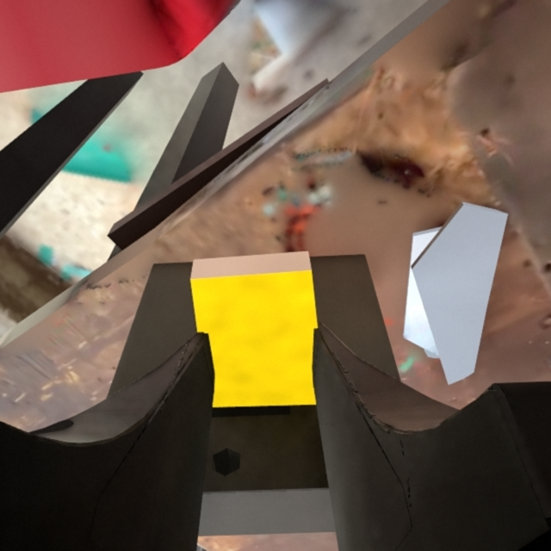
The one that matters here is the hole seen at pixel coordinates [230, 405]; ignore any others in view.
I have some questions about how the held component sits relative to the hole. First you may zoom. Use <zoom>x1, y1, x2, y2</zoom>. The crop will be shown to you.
<zoom>120, 210, 430, 520</zoom>
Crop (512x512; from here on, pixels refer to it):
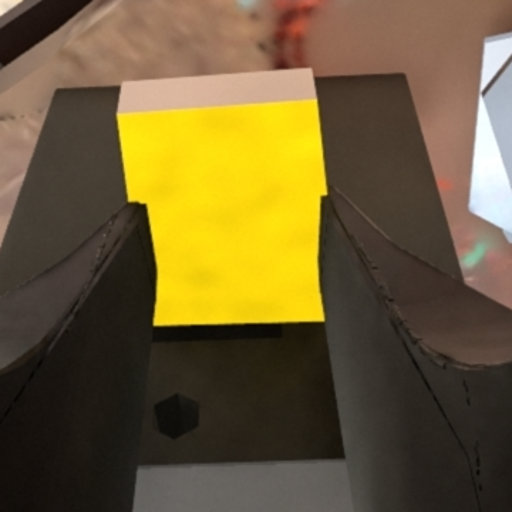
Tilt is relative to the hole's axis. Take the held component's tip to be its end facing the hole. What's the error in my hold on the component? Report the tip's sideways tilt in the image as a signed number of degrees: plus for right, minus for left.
-3°
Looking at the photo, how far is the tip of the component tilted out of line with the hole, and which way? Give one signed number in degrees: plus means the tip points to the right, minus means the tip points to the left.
-3°
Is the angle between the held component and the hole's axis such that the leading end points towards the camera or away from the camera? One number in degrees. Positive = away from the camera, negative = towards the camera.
2
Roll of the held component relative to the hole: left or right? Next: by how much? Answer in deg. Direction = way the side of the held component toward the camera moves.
2 deg right
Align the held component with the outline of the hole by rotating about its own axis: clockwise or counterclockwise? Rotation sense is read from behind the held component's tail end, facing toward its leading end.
clockwise
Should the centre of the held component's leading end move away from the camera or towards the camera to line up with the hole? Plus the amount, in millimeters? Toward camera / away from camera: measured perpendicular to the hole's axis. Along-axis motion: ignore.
0 mm
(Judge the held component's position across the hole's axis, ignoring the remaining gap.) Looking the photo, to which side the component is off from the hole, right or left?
Right
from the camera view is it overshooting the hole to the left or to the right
to the right
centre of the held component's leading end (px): [242, 305]
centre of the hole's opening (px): [183, 322]
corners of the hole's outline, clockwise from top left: [90, 307], [280, 299], [282, 337], [82, 345]
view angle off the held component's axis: 40 deg
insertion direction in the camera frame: [0.05, 0.82, 0.57]
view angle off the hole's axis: 41 deg
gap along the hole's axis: 2 mm
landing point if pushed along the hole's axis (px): [243, 313]
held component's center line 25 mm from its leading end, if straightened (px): [234, 210]
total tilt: 4 deg
